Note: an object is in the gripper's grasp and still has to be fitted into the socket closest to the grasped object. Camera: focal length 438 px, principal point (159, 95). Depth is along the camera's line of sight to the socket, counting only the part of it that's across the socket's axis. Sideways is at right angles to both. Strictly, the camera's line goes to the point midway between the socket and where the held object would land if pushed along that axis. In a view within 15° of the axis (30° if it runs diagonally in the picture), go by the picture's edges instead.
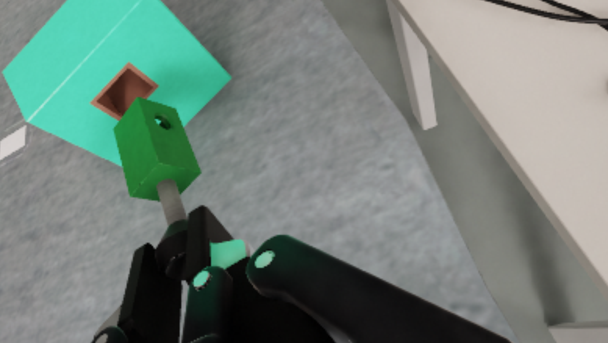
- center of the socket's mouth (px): (125, 94)
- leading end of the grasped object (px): (144, 118)
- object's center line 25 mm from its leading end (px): (157, 160)
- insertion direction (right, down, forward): [-0.49, -0.58, 0.65]
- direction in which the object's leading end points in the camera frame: [-0.25, -0.67, 0.70]
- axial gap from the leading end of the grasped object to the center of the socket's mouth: 0.0214 m
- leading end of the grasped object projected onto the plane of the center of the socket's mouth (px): (124, 92)
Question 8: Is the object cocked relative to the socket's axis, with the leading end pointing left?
no
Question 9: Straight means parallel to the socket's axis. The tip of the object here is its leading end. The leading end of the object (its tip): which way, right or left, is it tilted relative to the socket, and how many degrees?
Right, 15°
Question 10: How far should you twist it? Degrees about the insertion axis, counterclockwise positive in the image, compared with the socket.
-20
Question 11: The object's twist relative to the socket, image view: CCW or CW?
CCW
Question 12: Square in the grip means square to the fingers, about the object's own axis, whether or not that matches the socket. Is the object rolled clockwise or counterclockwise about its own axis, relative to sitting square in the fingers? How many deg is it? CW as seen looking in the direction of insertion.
20° counterclockwise
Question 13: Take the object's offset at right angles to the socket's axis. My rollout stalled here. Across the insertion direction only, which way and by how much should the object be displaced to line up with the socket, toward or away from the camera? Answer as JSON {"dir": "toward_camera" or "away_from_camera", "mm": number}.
{"dir": "away_from_camera", "mm": 1.8}
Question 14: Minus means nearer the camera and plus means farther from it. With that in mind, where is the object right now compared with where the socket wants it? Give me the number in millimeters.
-1.8 mm
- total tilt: 15°
